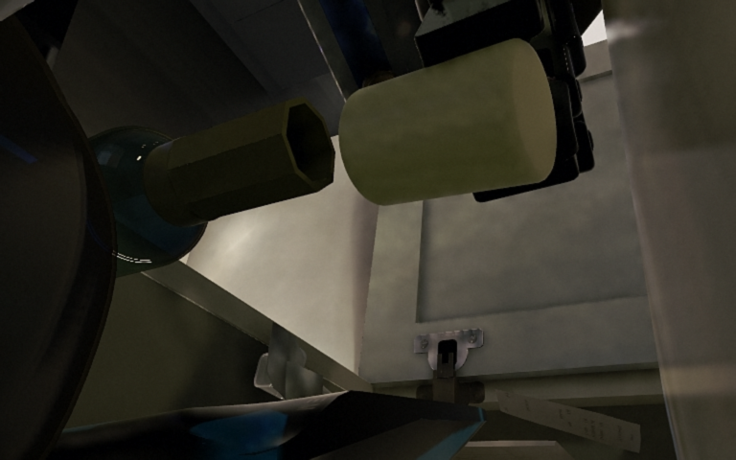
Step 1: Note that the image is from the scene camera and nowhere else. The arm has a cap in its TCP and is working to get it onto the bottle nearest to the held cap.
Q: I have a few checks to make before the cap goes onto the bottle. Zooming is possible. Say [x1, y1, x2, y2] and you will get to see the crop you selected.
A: [210, 0, 630, 420]
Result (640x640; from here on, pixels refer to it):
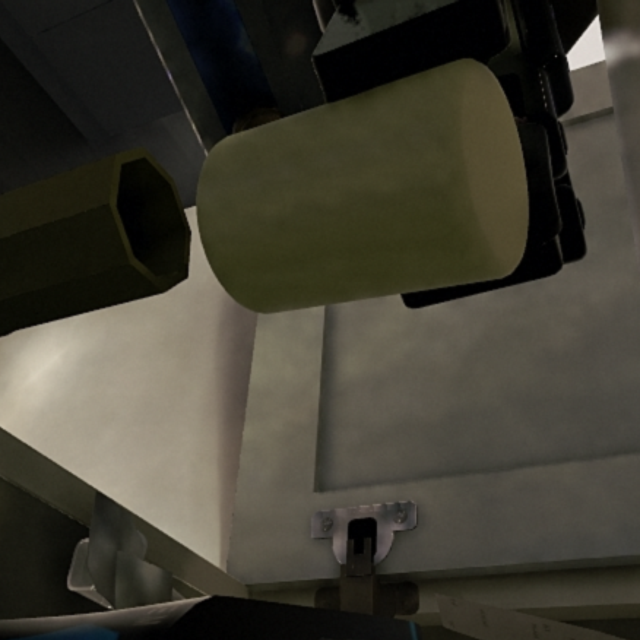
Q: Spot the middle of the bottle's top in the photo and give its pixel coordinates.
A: [154, 218]
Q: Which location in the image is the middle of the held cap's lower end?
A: [249, 226]
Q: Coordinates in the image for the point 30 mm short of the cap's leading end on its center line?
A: [461, 180]
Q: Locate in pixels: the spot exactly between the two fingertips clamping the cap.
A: [442, 170]
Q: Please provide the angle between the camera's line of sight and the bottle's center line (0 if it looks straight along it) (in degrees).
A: 61°
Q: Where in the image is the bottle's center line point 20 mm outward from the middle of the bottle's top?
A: [286, 178]
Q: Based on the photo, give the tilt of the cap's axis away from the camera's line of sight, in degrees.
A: 56°
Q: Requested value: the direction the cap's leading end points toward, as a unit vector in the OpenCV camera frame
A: [-0.81, 0.09, 0.58]
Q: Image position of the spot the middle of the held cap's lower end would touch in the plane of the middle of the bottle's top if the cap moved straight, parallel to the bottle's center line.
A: [176, 247]
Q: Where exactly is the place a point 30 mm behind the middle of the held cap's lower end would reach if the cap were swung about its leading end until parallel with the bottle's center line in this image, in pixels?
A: [469, 163]
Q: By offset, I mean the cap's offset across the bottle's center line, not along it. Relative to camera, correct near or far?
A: Near
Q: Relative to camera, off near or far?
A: Far
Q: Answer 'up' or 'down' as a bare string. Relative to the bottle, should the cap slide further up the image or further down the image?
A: up
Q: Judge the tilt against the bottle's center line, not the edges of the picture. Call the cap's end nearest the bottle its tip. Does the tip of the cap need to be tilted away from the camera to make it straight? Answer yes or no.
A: no
